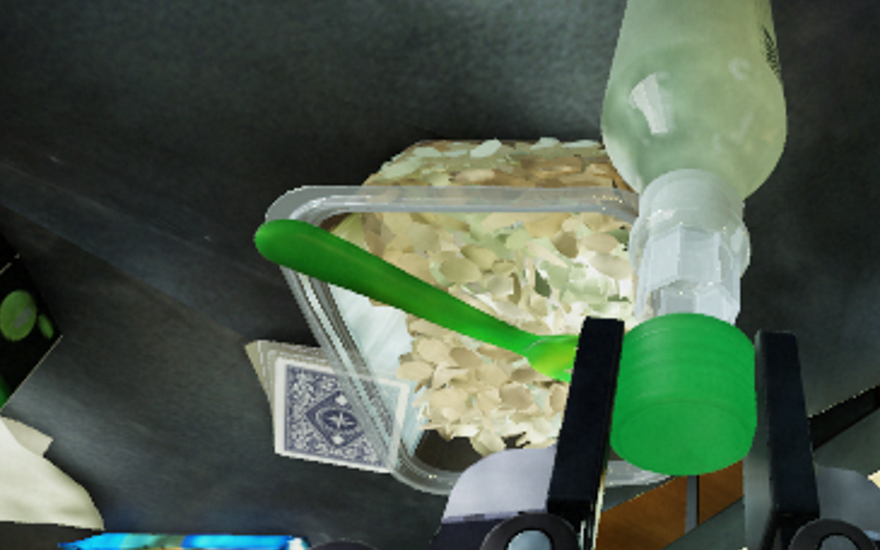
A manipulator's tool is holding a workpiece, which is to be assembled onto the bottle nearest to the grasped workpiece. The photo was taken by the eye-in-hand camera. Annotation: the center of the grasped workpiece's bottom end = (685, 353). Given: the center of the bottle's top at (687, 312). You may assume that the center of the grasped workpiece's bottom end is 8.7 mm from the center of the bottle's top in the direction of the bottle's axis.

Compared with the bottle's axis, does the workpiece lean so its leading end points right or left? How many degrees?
1° left
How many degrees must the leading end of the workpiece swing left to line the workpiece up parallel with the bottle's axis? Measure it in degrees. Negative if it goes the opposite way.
-1
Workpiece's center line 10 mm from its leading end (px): (684, 399)
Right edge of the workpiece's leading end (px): (754, 354)
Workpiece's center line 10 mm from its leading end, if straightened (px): (683, 398)
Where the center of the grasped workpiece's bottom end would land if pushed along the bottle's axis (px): (686, 318)
